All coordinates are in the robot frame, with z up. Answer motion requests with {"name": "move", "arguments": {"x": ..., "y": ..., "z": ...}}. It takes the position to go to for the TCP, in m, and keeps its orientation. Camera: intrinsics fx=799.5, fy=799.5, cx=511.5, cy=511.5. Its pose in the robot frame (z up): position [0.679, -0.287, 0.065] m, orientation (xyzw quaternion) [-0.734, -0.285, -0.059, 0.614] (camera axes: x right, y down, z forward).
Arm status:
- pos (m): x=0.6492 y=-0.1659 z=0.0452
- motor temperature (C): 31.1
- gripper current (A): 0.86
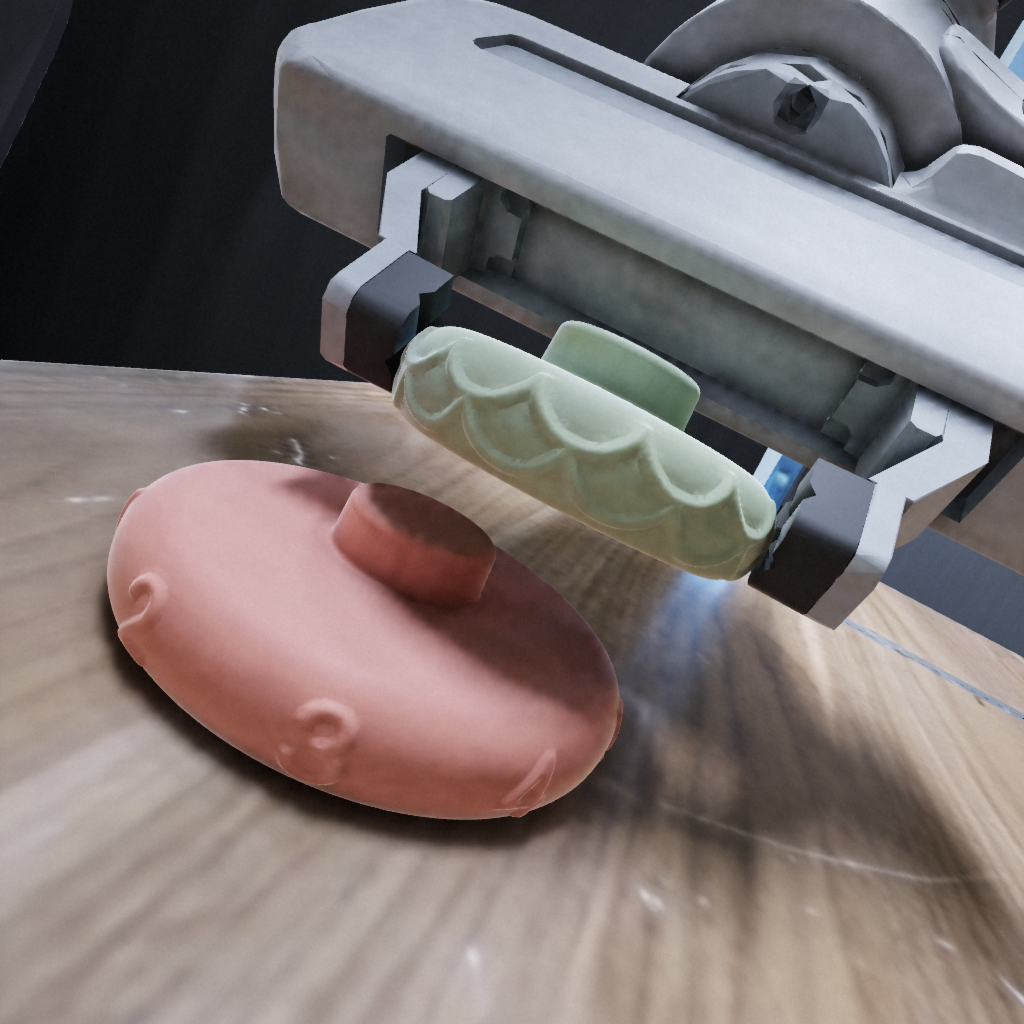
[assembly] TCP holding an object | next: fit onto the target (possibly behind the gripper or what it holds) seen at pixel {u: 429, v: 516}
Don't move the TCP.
{"name": "move", "arguments": {"x": 0.6492, "y": -0.1659, "z": 0.0452}}
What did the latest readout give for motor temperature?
31.1 C
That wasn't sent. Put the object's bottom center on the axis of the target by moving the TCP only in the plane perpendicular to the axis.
{"name": "move", "arguments": {"x": 0.6340, "y": -0.1772, "z": 0.0452}}
